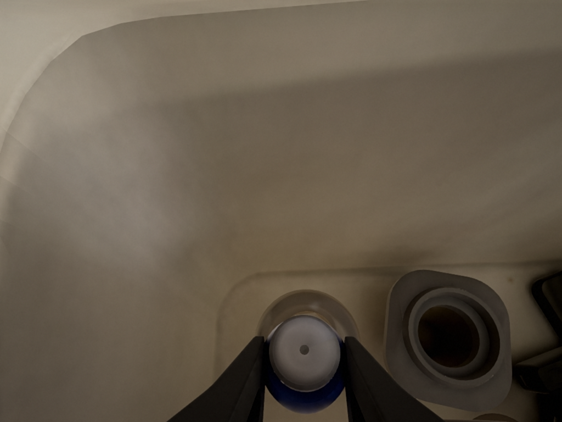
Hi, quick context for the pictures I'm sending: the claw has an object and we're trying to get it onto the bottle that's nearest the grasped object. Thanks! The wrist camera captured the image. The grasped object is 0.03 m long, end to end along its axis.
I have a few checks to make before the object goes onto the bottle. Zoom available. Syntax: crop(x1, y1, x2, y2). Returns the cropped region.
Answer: crop(220, 242, 400, 422)
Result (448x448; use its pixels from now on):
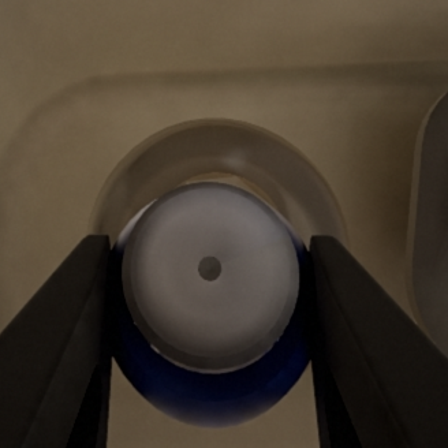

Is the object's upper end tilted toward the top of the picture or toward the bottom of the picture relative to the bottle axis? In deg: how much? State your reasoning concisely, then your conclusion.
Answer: Bottom at (210, 312)
30 mm back along its center line: (209, 268)
If it were straight, that would be at (210, 322)
The difference has a component of 53.6 px toward the top of the picture
At about 10.73 px/mm, that's 53.6 / 10.73 = 5.0 mm
Its upper end leans asin(5.0 / 30) = 10° that way, so its bottom points toward the bottom of the picture
So: up, 10 degrees

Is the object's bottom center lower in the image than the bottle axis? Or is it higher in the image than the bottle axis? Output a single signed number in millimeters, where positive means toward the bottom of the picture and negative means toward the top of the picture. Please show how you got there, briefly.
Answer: Bottom at (210, 312), bottle at (219, 241)
Gap along the axis ≈ 23.0 mm
Pushed straight on, it lands at (210, 308)
Its miss has a component of 66.4 px toward the bottom of the picture
Scale that way ≈ 6.78 px/mm
Offset = 66.4 / 6.78 = 9.8 mm
So: +9.8
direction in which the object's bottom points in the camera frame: [0.06, 0.53, 0.84]
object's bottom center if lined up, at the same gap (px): (220, 234)
